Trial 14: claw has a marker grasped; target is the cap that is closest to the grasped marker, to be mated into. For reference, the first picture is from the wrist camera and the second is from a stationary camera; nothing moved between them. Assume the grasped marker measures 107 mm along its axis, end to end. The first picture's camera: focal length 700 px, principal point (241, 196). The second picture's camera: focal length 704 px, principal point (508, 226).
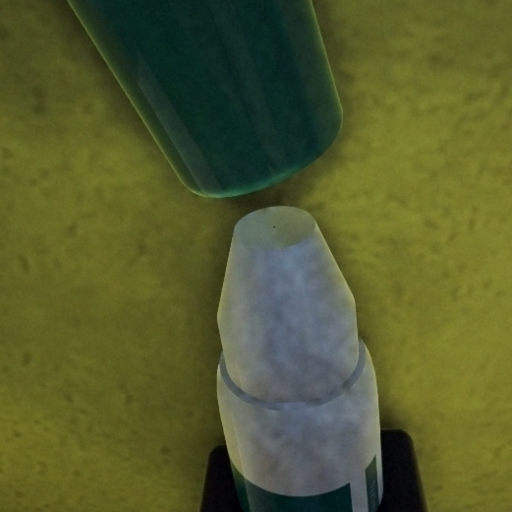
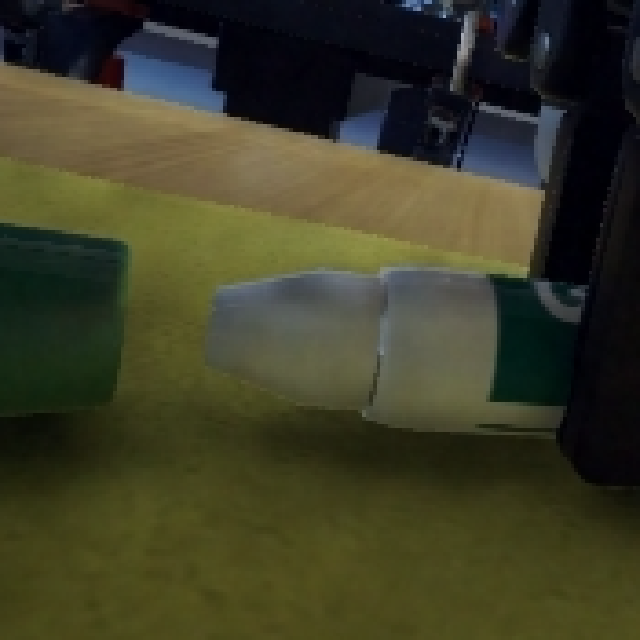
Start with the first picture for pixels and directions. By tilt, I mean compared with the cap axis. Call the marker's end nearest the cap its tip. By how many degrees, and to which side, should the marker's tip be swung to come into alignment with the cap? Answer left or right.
15 degrees, left
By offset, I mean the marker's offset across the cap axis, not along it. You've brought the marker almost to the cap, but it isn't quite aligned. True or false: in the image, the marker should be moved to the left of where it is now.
False
